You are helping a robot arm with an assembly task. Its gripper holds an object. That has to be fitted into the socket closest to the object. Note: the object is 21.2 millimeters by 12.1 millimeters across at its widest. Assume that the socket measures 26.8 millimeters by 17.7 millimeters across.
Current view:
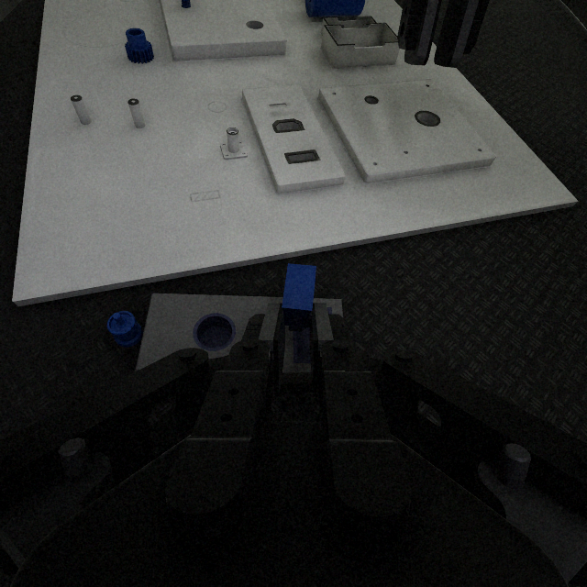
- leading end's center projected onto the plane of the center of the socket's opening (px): [295, 333]
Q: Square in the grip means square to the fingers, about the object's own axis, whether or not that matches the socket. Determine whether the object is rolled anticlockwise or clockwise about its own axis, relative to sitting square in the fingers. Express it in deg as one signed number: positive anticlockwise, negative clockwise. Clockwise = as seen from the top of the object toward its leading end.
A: -6
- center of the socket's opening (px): [313, 333]
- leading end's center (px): [299, 315]
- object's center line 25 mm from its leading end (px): [299, 288]
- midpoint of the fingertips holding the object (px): [297, 330]
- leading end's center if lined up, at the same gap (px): [318, 315]
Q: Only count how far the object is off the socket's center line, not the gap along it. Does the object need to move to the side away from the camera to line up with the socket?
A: Yes
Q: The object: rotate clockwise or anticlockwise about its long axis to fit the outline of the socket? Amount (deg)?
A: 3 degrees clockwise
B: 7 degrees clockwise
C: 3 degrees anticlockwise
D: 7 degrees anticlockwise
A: D
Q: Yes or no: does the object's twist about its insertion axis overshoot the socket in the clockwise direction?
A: Yes
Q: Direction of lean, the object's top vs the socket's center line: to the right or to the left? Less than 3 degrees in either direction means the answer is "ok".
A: left
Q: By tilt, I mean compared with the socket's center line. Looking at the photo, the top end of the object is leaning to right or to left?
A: left
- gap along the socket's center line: 20 mm
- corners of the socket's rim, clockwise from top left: [296, 310], [328, 311], [332, 358], [296, 357]
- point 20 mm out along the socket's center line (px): [318, 315]
